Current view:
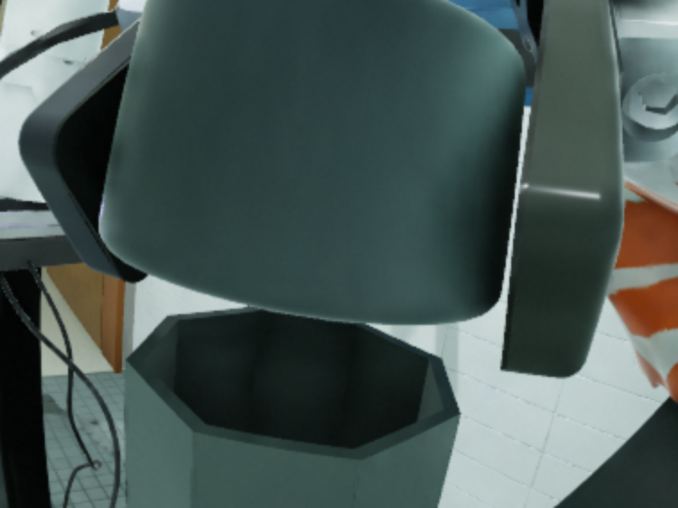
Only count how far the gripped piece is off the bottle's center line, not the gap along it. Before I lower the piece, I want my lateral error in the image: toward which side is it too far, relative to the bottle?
The left.
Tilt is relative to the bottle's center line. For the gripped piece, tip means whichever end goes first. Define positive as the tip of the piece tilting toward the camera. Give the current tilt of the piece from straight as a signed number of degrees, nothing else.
10
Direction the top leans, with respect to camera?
Away from the camera.
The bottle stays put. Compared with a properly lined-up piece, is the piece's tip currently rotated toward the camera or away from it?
The tip is rotated 10° toward the camera.
